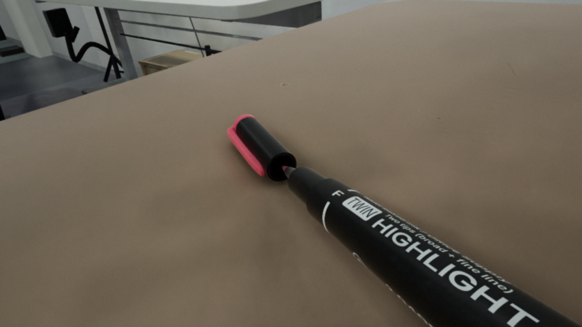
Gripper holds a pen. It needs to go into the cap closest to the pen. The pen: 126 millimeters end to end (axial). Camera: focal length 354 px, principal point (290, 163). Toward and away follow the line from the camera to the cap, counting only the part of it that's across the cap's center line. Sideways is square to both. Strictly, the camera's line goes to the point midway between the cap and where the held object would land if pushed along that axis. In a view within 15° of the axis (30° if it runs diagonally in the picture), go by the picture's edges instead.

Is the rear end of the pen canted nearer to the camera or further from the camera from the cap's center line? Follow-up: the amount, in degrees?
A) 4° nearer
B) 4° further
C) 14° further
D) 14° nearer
D

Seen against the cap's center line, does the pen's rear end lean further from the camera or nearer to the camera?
Nearer

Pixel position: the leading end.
(283, 166)

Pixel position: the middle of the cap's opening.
(281, 167)

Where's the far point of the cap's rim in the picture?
(288, 175)

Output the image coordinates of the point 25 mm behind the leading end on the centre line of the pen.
(316, 191)

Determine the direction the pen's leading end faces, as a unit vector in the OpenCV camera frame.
[-0.35, -0.24, 0.91]

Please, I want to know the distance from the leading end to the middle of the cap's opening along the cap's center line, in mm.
3

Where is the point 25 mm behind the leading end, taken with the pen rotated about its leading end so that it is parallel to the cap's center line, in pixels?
(322, 211)

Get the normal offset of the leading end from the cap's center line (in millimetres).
2
